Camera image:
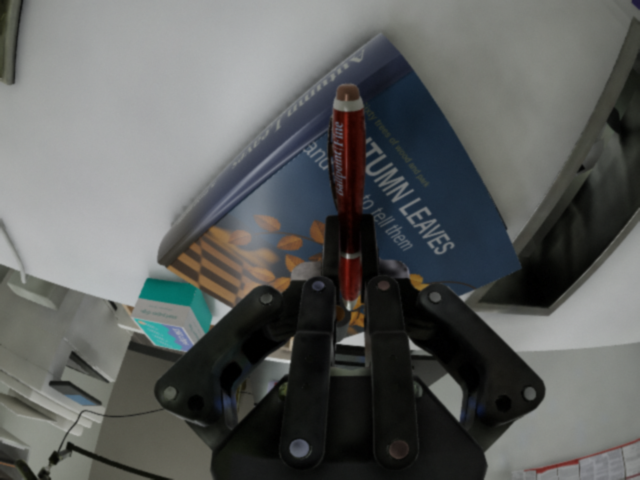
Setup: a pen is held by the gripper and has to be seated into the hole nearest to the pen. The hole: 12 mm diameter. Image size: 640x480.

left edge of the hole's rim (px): (326, 311)
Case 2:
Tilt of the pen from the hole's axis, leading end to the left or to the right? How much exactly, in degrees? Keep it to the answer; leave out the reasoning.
8.0° right
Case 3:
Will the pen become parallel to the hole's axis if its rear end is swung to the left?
no
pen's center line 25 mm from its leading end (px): (349, 284)
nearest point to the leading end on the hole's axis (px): (337, 304)
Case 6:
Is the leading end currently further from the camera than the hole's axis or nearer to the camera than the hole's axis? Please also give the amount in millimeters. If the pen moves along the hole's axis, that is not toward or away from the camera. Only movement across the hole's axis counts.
1 mm nearer
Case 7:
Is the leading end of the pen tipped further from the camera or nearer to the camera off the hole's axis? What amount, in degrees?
0.0°
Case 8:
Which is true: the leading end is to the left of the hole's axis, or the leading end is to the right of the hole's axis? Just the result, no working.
right
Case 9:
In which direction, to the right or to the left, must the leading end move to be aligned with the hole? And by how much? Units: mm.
8 mm left
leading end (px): (349, 308)
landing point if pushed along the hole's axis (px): (347, 316)
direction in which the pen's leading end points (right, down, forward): [0.07, 0.71, 0.70]
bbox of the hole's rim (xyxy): [326, 305, 344, 321]
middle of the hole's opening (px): (335, 313)
